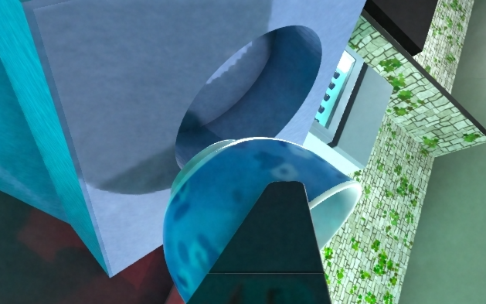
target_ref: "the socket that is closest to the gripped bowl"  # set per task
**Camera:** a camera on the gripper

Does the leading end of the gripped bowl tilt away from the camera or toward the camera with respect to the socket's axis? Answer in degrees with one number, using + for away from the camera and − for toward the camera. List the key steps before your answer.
If it were straight, the gripped bowl would be seen about 66° from end-on
It's seen about 63° from end-on
Its rear end leans 66 - 63 = 3° toward the camera, so its leading end points away from the camera
Answer: 3

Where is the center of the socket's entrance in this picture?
(254, 109)

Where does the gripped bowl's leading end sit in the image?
(209, 174)

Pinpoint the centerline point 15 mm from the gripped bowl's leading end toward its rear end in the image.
(231, 198)

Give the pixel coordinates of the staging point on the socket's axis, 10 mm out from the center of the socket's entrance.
(269, 124)

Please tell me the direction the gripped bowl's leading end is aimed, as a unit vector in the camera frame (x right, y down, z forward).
[-0.67, -0.68, 0.31]

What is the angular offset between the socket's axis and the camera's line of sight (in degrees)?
64

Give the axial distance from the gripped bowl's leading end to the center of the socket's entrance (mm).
7.6

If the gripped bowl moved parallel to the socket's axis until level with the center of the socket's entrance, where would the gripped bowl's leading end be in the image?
(198, 161)

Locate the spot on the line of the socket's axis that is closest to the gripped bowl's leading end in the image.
(266, 120)
